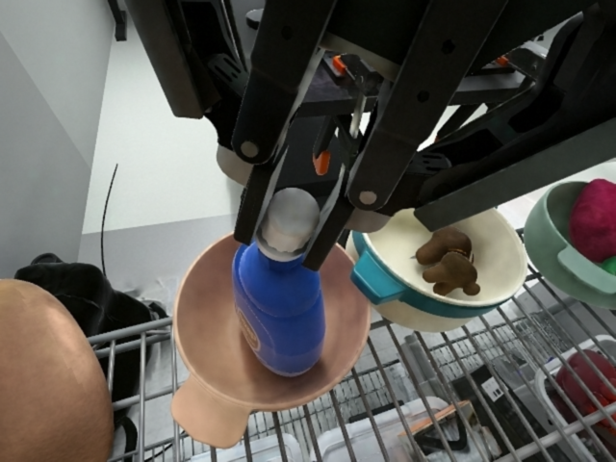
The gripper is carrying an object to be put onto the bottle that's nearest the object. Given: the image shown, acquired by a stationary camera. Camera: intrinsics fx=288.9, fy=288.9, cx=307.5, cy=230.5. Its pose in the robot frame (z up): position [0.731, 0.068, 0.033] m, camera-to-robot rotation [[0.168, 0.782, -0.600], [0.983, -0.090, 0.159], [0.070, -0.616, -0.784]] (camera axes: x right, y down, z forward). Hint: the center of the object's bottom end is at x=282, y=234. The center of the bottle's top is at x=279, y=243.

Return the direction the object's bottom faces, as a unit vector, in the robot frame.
[-0.32, -0.14, -0.94]
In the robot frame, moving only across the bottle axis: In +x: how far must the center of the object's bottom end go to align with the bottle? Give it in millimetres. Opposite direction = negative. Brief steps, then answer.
Move right ≈ -1.5 mm, along [0.11, 0.99, 0.00]
Move away from the camera ≈ 0.8 mm, along [-0.99, 0.11, 0.00]
x: -1.5 × 0.11 + 0.8 × -0.99 = -1.0 mm
Final answer: -1.0
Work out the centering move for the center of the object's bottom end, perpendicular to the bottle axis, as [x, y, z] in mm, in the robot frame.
[-0.9, -1.4, 0.0]
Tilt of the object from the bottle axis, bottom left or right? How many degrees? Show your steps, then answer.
Bottom at x=282, y=234
20 mm back along its center line: x=292, y=216
If it were straight, that would be at x=282, y=201
The difference has a component of 9.4 px right
At about 2.69 px/mm, that's 9.4 / 2.69 = 3.5 mm
Its upper end leans asin(3.5 / 20) = 10° that way, so its bottom points left
Final answer: Left, 10 degrees
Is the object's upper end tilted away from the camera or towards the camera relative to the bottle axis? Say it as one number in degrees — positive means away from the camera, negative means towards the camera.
-18
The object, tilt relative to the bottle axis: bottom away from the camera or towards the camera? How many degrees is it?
Away, 18 degrees
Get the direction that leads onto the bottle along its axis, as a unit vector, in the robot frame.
[0.00, 0.00, -1.00]
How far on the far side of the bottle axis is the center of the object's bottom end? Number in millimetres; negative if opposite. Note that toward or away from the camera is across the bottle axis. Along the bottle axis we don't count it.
-0.8
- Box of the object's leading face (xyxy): [254, 208, 310, 261]
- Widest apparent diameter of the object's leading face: 57 px
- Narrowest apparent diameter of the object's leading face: 53 px
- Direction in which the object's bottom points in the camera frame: [-0.26, 0.34, 0.90]
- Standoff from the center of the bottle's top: 7.7 mm
